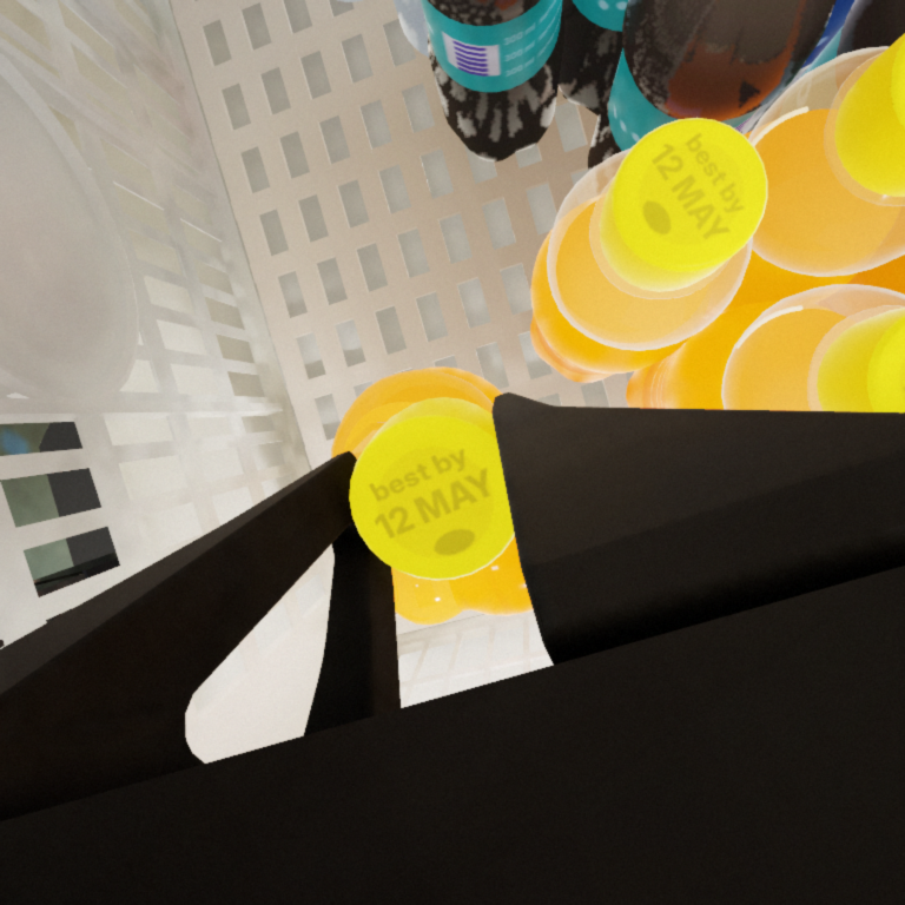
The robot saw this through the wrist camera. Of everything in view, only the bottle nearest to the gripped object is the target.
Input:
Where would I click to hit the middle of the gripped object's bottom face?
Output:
(445, 469)
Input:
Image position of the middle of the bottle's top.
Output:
(390, 475)
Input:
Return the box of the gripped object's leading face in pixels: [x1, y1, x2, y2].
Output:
[372, 396, 518, 538]
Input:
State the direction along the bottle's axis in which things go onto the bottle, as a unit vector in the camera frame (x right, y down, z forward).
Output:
[0.12, -0.08, 0.99]
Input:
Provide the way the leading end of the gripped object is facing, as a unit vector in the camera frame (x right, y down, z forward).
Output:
[0.08, -0.25, 0.97]
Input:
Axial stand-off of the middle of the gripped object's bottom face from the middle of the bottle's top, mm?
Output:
9.0 mm
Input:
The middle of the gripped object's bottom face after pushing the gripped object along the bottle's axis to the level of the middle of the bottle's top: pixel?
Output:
(451, 465)
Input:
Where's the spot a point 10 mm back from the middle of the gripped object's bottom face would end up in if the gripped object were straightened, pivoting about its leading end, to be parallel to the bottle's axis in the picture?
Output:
(437, 476)
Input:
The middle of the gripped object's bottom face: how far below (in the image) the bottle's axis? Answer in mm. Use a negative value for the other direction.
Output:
-2.3
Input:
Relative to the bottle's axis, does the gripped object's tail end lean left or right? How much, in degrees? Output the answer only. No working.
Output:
3 degrees right
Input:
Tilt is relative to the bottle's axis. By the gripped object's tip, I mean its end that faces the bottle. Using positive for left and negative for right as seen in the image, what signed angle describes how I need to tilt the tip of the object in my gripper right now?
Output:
-3°
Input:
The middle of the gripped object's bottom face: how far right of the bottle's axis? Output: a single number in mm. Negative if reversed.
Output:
12.6
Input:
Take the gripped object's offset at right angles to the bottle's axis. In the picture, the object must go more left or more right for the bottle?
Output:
More left
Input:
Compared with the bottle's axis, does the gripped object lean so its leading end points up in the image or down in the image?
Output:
up
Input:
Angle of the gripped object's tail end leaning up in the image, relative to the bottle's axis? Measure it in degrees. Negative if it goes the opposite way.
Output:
-10
